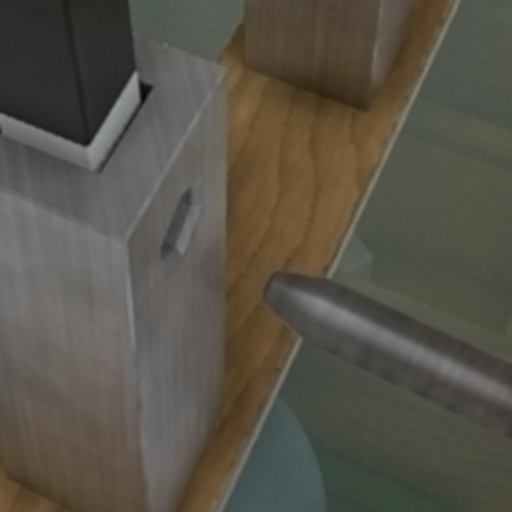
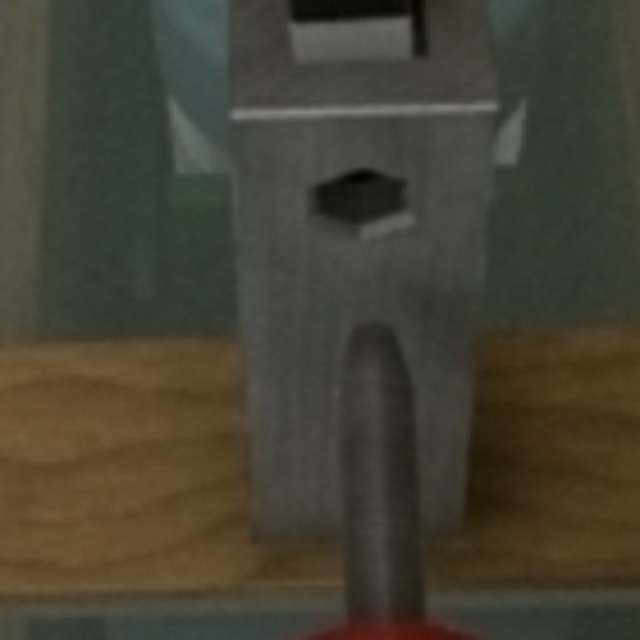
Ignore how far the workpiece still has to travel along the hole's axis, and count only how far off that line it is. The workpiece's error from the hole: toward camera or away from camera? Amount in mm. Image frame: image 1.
Away from camera, 5 mm.
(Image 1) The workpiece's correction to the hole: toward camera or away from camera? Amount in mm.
Toward camera, 5 mm.
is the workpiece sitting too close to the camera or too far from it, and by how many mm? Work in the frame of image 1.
too far from the camera, 5 mm
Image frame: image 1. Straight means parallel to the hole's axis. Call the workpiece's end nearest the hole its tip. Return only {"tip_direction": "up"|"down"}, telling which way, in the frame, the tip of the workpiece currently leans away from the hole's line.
{"tip_direction": "up"}
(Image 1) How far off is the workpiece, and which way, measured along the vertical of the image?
2 mm toward the bottom
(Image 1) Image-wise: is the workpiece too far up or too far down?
Too far down
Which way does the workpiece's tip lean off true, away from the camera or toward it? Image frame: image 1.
Toward
